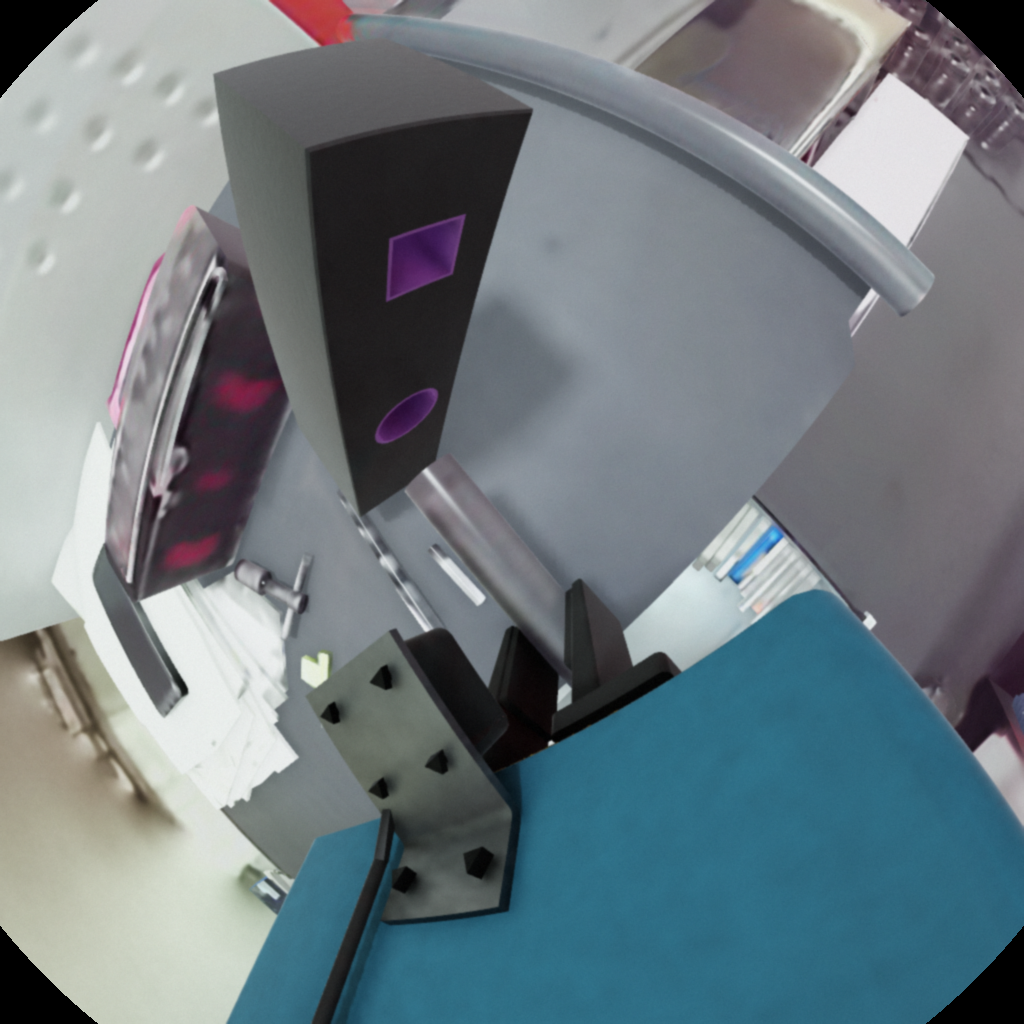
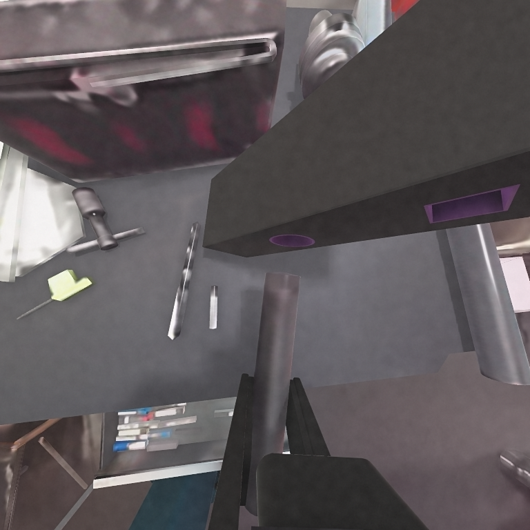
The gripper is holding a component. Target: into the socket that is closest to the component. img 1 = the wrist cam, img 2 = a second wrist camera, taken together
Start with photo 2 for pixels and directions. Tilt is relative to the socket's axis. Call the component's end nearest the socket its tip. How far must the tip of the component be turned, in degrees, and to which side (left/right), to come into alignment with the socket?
3 degrees, left
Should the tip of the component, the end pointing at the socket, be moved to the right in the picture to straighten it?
No
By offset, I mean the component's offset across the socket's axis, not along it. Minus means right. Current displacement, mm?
4.2 mm
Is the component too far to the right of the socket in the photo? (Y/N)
N
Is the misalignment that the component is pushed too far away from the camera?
No
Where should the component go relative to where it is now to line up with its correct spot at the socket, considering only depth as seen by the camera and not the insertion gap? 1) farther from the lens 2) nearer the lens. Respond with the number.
1
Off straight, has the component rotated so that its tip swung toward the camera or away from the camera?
Toward the camera
